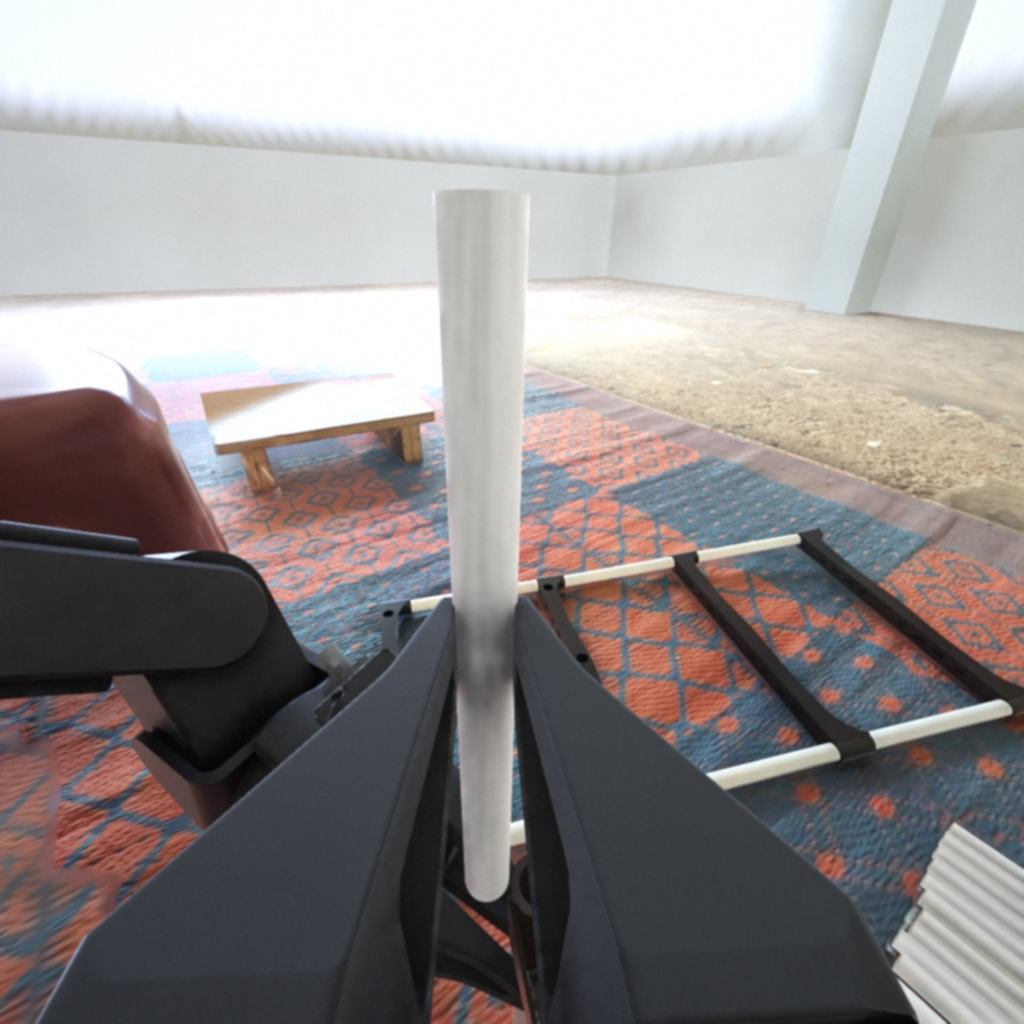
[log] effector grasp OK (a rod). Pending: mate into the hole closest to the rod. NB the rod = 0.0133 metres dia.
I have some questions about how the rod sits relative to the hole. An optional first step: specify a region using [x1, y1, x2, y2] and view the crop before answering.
[380, 730, 650, 1000]
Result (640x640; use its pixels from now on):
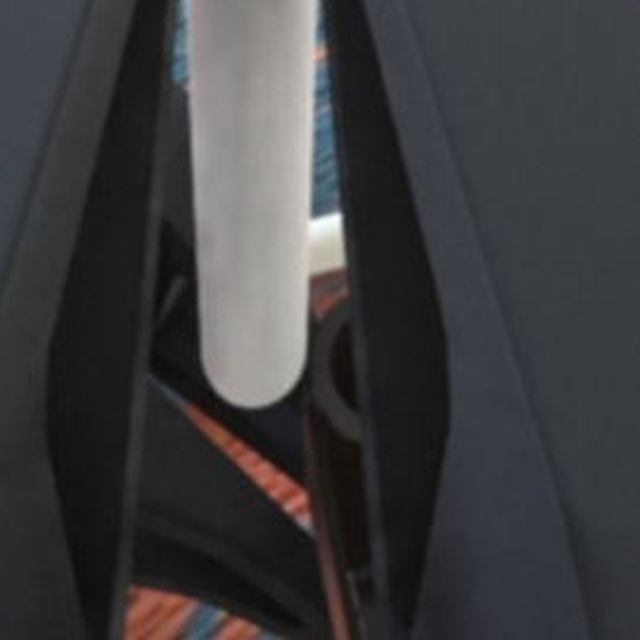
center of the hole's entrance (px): (379, 363)
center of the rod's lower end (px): (254, 347)
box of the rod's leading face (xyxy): [202, 292, 305, 406]
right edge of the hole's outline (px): (429, 366)
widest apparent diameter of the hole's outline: 115 px
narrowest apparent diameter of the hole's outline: 97 px
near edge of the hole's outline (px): (379, 422)
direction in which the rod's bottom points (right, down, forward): [-0.02, 0.88, 0.47]
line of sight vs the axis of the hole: 23.7°
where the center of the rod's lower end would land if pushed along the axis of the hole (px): (254, 391)
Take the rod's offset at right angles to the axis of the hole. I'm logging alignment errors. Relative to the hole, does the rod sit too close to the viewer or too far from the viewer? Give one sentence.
It sits too close to the viewer.
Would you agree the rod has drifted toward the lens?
Yes
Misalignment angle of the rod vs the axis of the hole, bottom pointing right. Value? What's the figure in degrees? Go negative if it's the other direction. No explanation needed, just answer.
-0.2
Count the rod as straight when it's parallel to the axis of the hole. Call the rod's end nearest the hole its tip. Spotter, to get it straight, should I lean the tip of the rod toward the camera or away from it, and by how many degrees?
Away from the camera, 1.7°
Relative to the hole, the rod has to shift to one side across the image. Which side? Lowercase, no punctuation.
right
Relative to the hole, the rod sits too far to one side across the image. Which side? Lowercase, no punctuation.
left
